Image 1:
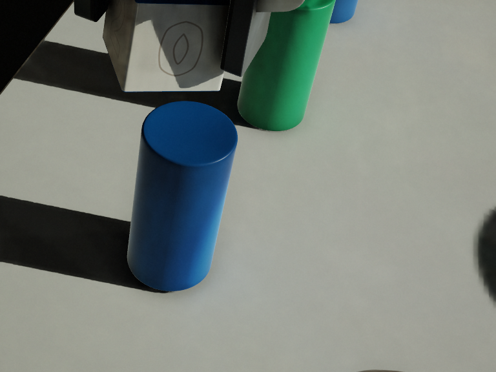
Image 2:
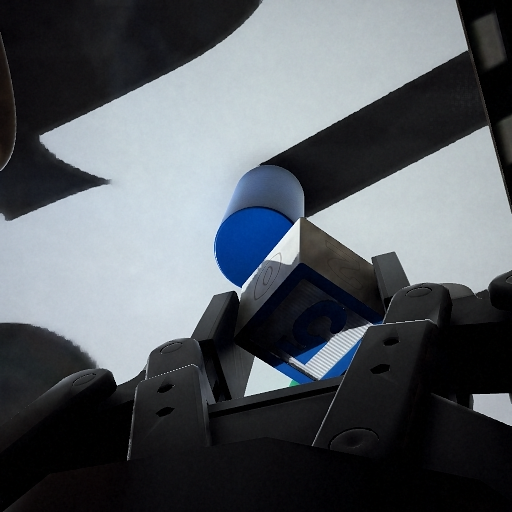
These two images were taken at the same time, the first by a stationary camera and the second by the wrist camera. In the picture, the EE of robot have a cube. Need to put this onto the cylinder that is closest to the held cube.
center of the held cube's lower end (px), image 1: (160, 63)
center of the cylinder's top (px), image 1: (190, 131)
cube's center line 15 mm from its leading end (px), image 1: (167, 20)
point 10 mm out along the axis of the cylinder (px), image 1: (193, 106)
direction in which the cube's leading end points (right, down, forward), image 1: [-0.20, 0.75, 0.63]
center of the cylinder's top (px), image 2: (258, 250)
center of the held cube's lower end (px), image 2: (309, 278)
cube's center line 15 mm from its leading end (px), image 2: (310, 303)
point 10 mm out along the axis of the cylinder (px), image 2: (256, 262)
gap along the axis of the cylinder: 15 mm
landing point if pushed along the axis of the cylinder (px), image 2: (308, 260)
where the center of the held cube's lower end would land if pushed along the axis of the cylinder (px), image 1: (156, 101)
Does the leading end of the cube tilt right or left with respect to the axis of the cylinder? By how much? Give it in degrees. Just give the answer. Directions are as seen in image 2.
1 degree left
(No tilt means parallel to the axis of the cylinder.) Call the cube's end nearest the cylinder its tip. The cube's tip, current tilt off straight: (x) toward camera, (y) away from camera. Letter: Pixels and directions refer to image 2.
x
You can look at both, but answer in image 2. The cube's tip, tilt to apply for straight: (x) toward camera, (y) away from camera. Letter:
y
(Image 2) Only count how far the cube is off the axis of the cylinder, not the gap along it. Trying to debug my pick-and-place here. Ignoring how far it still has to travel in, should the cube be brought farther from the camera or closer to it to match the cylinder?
Closer
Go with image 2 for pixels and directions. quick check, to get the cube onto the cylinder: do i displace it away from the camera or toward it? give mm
toward the camera, 2 mm
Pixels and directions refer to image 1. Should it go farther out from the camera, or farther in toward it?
Farther in toward the camera, 12 mm.
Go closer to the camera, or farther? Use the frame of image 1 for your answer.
Closer.
